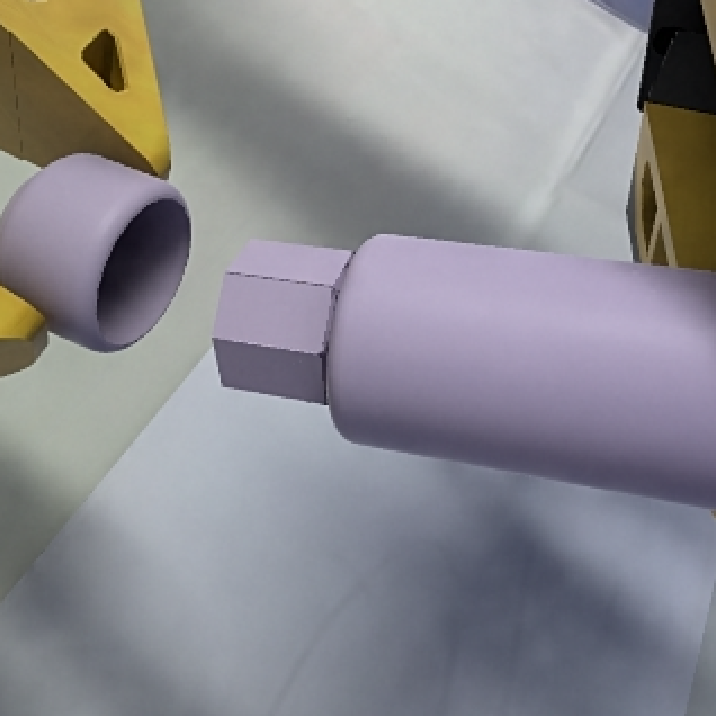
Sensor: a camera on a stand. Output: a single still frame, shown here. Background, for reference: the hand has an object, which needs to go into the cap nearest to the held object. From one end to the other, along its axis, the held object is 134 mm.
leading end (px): (248, 316)
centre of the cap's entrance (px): (146, 272)
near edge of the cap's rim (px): (107, 256)
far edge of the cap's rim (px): (178, 285)
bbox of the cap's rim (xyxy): [95, 198, 189, 345]
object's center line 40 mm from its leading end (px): (636, 374)
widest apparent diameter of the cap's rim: 157 px
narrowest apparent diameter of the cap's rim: 75 px
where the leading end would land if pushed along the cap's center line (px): (126, 266)
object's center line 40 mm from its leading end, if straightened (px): (610, 465)
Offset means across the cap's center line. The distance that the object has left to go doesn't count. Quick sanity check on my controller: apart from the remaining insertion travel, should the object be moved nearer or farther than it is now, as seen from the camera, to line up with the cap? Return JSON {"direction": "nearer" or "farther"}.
{"direction": "farther"}
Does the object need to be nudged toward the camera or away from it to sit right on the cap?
Away from it
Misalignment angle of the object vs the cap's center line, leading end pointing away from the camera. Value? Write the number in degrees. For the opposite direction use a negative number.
+4.3
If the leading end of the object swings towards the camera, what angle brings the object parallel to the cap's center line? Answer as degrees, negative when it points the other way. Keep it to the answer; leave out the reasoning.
+4.3
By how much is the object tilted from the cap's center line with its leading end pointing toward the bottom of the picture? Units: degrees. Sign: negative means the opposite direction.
+12.9
